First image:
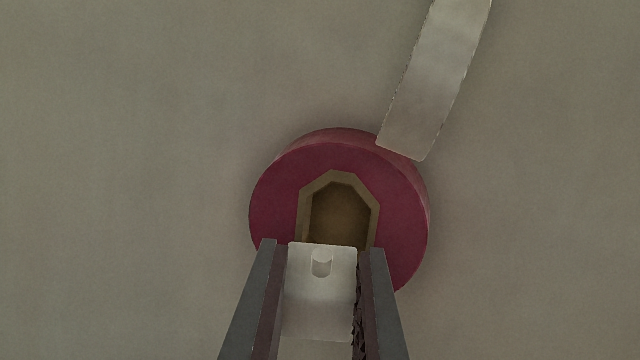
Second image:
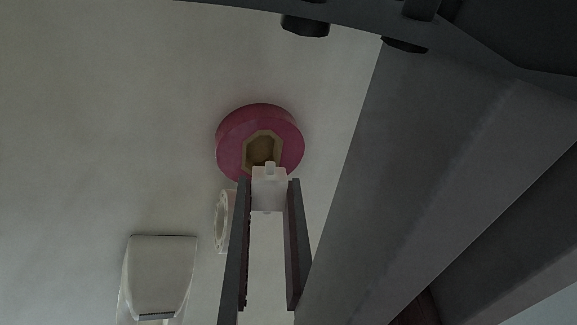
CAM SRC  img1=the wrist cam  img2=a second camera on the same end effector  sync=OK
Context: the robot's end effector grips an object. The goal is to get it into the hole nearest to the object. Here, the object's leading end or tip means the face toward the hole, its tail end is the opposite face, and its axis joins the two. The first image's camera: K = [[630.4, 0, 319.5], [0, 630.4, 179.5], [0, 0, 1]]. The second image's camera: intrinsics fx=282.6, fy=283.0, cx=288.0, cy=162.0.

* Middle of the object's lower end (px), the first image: [320, 264]
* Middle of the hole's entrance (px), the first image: [335, 229]
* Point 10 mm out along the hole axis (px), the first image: [328, 246]
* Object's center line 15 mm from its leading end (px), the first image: [317, 313]
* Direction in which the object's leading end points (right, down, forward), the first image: [0.06, -0.67, 0.74]
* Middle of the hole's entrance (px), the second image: [261, 155]
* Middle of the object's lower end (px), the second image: [268, 180]
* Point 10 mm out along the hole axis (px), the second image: [264, 166]
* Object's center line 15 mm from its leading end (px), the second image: [268, 194]
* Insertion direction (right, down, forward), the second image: [-0.23, -0.67, 0.71]
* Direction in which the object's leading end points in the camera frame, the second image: [-0.10, -0.39, 0.91]
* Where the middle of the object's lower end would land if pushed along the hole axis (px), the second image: [261, 155]
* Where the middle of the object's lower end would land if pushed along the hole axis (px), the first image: [335, 229]
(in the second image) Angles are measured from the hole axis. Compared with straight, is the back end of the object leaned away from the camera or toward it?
Toward the camera
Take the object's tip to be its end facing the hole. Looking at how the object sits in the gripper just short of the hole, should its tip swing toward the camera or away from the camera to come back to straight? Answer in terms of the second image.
Its tip should swing 21° toward the camera.
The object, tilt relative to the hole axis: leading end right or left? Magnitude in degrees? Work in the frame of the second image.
Right, 5 degrees
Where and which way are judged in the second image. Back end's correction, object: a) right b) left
a
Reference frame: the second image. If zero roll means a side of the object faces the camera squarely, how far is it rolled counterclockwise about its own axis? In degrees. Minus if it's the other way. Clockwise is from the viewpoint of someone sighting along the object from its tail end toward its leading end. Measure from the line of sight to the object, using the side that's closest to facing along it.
-7
